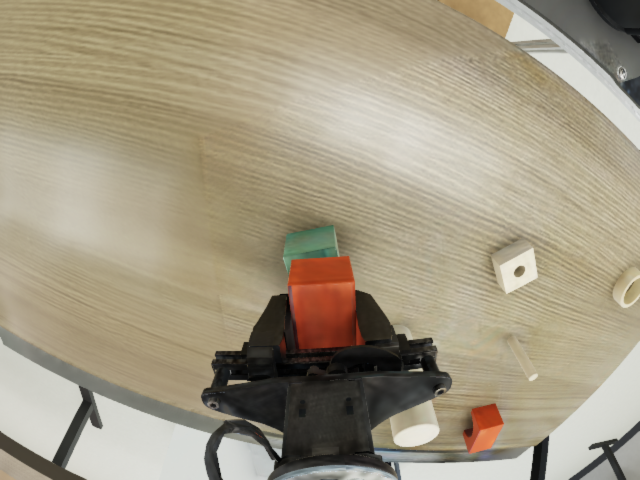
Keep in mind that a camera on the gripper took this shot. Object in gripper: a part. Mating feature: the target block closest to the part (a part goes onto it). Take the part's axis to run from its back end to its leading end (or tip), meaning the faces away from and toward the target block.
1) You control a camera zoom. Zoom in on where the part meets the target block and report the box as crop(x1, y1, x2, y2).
crop(260, 190, 450, 380)
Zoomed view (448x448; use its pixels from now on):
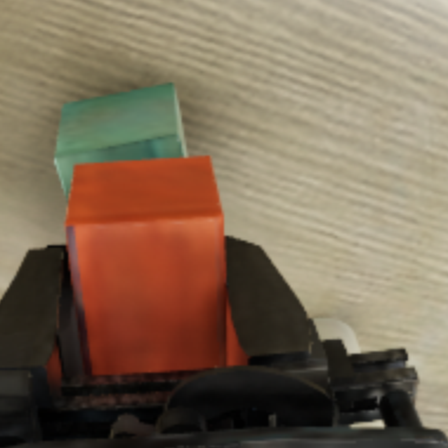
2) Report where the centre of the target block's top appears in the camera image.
[143, 246]
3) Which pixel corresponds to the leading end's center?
[151, 274]
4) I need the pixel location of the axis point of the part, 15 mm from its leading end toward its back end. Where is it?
[152, 307]
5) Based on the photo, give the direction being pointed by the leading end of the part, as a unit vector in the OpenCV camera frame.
[-0.01, -0.32, 0.95]
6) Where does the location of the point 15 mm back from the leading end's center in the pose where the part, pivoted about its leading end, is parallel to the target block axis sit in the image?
[152, 315]
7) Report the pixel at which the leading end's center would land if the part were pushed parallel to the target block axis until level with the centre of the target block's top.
[150, 245]
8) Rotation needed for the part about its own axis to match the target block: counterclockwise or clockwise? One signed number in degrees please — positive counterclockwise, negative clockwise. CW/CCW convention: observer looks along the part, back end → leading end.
+9
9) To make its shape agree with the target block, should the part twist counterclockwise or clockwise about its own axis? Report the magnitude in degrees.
9° counterclockwise
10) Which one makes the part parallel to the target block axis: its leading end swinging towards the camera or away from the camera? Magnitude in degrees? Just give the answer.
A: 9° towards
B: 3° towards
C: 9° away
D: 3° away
A
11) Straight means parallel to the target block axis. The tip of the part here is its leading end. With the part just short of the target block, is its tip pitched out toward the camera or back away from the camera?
Back away from the camera
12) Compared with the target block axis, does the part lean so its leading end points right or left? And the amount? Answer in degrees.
0°
